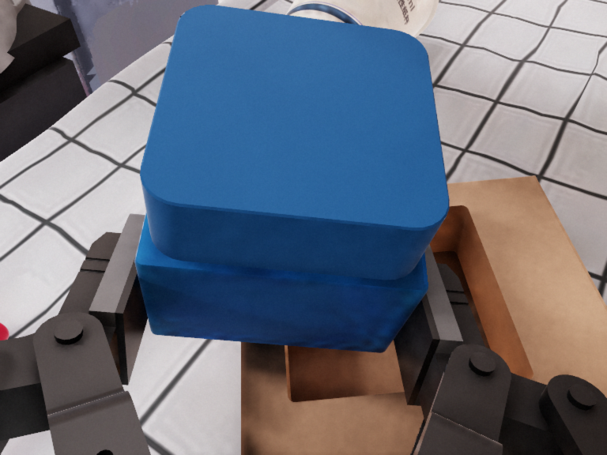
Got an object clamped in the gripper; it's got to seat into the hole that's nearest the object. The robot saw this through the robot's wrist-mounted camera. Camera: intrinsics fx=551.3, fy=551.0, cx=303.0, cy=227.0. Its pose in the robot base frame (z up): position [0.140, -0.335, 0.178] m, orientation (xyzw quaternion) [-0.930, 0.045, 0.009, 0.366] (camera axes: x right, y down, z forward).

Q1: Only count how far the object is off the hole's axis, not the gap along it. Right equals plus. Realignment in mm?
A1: 33.3 mm
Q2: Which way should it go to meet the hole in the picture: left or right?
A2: Right
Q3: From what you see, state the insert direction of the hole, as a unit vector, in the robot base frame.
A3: [0.00, 0.00, -1.00]
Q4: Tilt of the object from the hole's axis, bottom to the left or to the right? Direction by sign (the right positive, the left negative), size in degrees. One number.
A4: -11
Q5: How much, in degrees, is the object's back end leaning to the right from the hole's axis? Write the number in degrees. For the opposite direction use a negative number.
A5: 11
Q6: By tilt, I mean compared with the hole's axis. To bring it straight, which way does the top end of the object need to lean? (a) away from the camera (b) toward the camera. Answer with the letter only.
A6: a
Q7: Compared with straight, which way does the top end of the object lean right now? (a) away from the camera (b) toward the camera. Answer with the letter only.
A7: b
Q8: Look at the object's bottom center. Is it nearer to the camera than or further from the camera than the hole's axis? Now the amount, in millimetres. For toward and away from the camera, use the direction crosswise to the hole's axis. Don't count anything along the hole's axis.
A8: 8.8 mm further
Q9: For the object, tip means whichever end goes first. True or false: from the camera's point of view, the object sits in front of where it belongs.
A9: False
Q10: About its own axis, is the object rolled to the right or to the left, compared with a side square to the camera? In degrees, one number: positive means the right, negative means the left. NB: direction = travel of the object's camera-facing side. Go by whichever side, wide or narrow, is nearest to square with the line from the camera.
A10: 5
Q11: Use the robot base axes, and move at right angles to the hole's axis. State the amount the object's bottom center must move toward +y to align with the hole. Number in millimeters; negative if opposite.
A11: -12.2
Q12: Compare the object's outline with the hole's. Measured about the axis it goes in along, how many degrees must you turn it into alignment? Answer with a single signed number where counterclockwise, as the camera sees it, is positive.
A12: +6 degrees
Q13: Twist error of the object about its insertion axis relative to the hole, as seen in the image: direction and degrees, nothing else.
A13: clockwise 6°
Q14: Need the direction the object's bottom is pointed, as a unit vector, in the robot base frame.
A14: [-0.17, 0.17, -0.97]
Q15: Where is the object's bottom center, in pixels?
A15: (277, 243)
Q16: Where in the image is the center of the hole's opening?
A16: (389, 290)
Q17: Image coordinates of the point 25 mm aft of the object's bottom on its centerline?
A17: (286, 193)
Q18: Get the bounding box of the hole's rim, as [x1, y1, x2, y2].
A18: [276, 204, 535, 402]
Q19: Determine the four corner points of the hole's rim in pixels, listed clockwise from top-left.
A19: (276, 221), (466, 204), (535, 379), (288, 402)
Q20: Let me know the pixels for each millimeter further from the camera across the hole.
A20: 2.7
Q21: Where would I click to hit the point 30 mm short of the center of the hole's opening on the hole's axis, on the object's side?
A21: (397, 221)
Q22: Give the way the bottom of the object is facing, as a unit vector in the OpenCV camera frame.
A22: [-0.13, 0.55, 0.82]
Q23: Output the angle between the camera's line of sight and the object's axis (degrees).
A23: 32
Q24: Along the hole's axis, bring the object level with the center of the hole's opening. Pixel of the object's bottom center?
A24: (280, 268)
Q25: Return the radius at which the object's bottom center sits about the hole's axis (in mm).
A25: 34.4
